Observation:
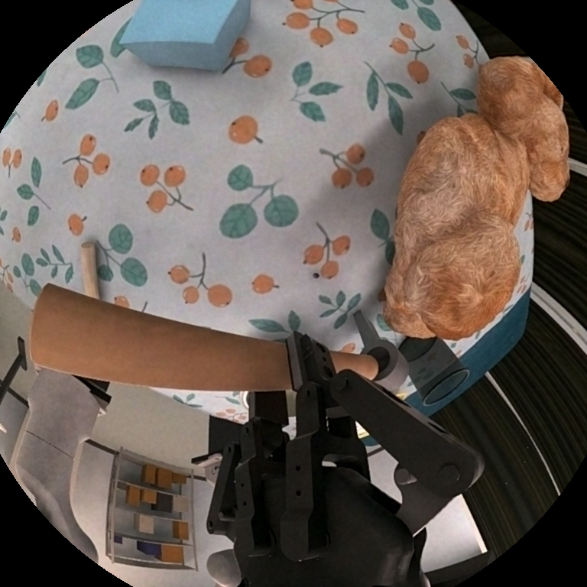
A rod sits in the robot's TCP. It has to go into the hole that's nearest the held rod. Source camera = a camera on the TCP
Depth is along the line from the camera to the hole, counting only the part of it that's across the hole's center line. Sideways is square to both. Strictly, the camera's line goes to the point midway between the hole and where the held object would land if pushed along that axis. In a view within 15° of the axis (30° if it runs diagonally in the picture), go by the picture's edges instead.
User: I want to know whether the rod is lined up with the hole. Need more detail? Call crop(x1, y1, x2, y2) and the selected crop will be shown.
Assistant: crop(310, 300, 420, 410)
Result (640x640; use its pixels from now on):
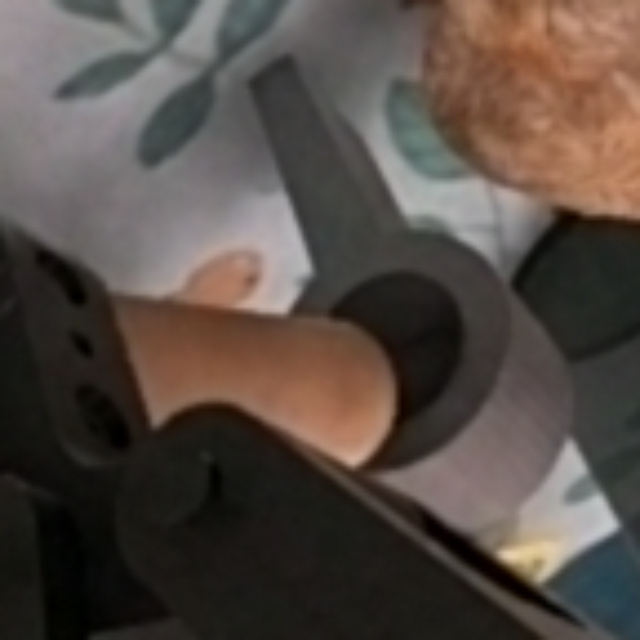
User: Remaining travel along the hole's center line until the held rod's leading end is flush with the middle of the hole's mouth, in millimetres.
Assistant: 10.6 mm
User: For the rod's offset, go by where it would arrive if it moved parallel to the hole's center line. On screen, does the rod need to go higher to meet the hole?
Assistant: Yes
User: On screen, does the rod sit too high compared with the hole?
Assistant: No
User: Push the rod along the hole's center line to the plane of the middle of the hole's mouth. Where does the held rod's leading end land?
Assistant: [349, 416]
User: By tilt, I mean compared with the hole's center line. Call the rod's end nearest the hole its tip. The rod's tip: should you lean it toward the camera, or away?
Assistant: toward
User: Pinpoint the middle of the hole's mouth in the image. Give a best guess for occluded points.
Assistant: [385, 348]
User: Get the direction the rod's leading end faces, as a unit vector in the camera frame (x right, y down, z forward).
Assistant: [0.64, 0.27, 0.72]
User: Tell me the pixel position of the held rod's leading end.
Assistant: [324, 397]
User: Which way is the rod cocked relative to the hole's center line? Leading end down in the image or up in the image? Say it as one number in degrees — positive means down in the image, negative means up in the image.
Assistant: -12.6
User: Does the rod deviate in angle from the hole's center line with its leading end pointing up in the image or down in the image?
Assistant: Up
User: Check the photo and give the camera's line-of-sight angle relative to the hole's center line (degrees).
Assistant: 32.6°
